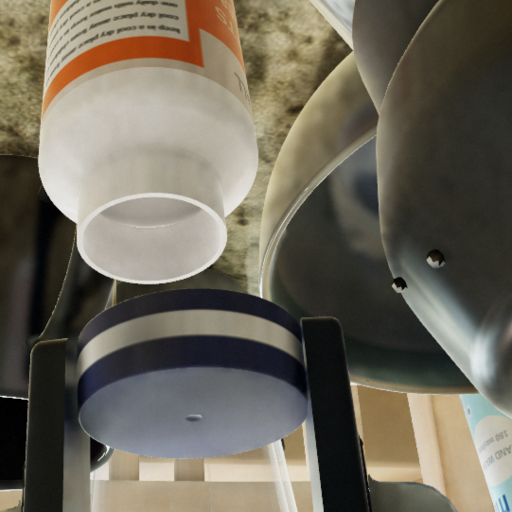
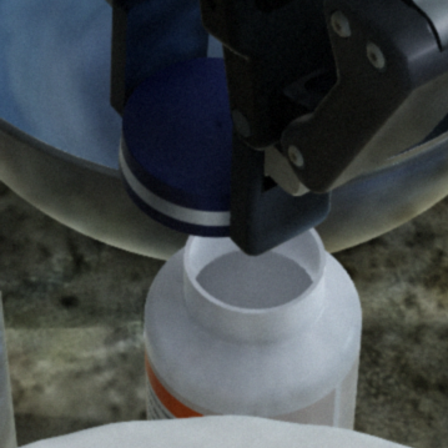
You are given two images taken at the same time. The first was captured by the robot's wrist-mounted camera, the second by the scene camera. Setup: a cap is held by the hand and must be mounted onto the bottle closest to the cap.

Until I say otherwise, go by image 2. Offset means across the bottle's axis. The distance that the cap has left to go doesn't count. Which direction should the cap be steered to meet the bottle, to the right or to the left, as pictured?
It should be steered to the right.
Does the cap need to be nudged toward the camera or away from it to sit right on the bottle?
Toward it
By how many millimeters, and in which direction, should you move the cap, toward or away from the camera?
1.3 mm toward the camera
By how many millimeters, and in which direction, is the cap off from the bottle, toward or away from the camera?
1.3 mm away from the camera
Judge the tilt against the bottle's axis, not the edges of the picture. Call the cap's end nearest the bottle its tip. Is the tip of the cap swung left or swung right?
It's swung left.
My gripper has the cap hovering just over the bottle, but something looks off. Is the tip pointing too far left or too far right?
Too far left.
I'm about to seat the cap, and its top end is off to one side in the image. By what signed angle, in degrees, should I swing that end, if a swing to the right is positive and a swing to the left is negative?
-1.7°
